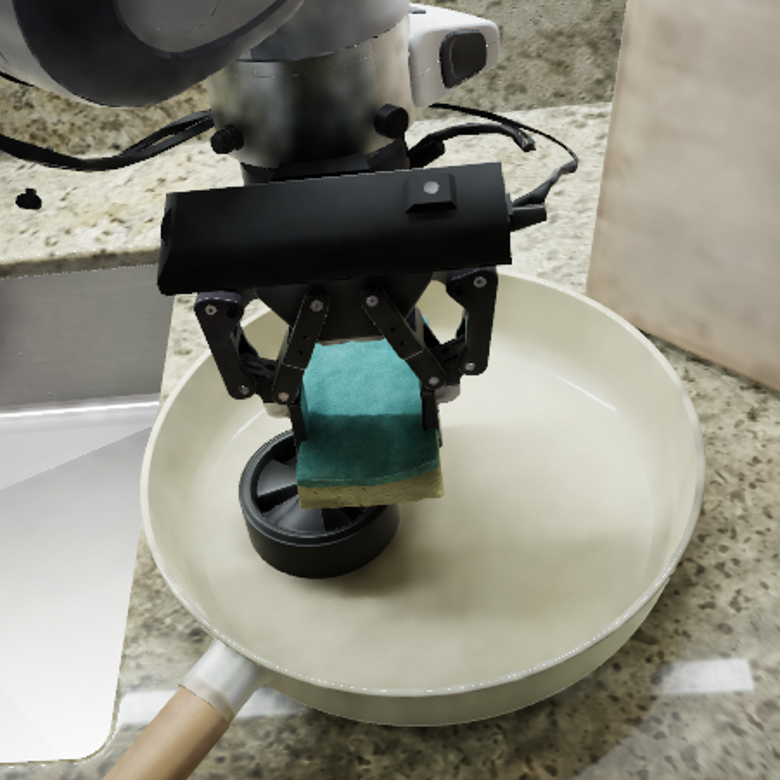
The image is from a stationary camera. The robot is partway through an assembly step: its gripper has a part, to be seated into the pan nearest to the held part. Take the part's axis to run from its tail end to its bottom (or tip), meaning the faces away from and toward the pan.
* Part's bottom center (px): (370, 420)
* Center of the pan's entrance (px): (414, 444)
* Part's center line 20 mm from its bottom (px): (366, 393)
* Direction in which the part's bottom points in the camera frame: [0.13, 0.72, 0.68]
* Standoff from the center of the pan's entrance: 2 mm
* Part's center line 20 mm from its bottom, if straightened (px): (366, 393)
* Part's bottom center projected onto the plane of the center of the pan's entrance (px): (370, 423)

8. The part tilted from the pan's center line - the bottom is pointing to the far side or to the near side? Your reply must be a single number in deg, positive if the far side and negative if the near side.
0

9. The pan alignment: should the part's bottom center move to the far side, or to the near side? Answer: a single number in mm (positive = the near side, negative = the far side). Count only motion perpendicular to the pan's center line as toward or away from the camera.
19

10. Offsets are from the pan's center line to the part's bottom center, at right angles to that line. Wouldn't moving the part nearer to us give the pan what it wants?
Yes
